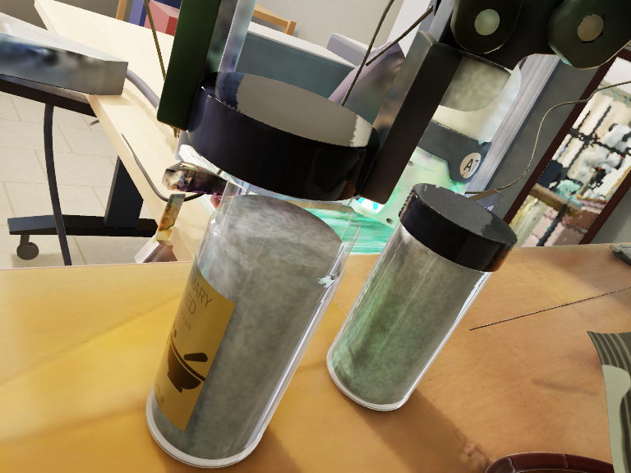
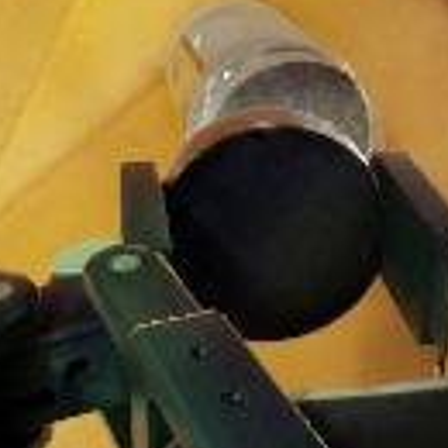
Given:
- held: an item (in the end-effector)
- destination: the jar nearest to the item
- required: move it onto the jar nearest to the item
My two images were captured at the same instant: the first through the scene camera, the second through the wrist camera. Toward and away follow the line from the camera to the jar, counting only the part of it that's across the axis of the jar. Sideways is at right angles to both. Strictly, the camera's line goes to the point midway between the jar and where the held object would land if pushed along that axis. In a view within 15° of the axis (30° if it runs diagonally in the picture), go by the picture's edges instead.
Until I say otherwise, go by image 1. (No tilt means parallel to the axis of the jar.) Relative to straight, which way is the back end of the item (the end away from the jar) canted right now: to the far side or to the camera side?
Camera side
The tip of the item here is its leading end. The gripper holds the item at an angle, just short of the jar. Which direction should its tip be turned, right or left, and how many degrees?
Left, 3 degrees
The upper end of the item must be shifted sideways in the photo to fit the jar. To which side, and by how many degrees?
Right, 3°
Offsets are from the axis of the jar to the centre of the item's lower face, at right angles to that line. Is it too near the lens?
Yes
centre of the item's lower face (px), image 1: [278, 156]
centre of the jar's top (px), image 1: [285, 227]
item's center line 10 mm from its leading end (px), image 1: [290, 118]
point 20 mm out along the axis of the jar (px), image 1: [312, 165]
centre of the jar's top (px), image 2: [290, 140]
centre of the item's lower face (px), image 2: [266, 214]
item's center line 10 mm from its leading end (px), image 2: [272, 234]
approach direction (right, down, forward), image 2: [-0.05, -0.32, 0.94]
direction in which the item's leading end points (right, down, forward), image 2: [0.01, -0.35, 0.94]
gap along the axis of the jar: 21.8 mm
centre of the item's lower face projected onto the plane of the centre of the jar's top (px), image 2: [248, 178]
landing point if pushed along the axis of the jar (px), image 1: [250, 228]
